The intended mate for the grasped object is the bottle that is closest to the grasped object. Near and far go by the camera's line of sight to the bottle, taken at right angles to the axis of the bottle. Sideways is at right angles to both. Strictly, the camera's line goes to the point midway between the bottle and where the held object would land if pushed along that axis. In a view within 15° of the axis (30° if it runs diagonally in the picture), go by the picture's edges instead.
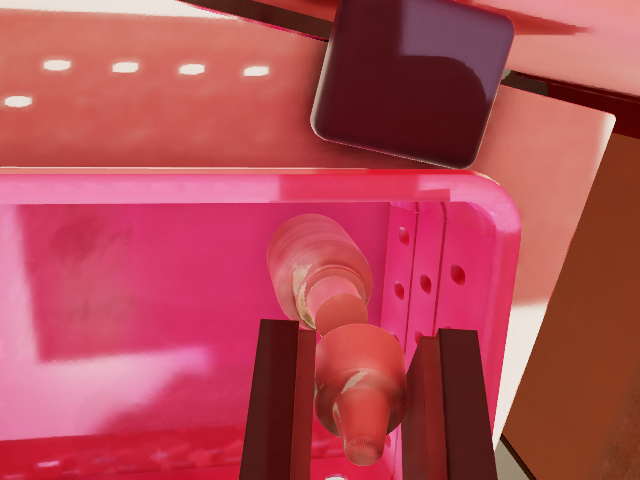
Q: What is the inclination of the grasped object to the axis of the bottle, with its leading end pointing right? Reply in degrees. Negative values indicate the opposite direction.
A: 14
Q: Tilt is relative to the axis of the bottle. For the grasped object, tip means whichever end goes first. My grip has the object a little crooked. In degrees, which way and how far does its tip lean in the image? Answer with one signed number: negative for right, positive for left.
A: -14°
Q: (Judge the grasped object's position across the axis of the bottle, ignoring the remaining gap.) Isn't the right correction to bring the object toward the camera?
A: No
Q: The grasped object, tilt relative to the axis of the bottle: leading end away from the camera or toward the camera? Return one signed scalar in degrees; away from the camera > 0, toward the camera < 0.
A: -3
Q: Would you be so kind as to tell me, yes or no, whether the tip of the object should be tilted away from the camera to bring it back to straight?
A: Yes
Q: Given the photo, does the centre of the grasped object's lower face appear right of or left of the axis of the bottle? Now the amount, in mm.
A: left, 0.9 mm
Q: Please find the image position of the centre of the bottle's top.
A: [341, 318]
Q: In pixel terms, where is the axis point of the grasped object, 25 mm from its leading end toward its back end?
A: [363, 450]
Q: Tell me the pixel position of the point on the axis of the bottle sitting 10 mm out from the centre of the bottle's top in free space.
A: [351, 337]
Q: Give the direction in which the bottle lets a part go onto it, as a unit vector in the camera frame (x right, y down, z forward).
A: [-0.19, -0.32, 0.93]
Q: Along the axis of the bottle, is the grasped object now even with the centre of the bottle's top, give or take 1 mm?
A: no
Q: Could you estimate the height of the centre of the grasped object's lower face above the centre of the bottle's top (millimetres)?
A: 24.0 mm
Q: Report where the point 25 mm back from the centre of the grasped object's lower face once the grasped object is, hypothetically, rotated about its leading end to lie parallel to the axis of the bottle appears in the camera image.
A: [393, 432]
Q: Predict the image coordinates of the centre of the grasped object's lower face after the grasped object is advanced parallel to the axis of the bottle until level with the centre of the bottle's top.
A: [333, 311]
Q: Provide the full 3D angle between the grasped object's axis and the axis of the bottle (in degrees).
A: 14°
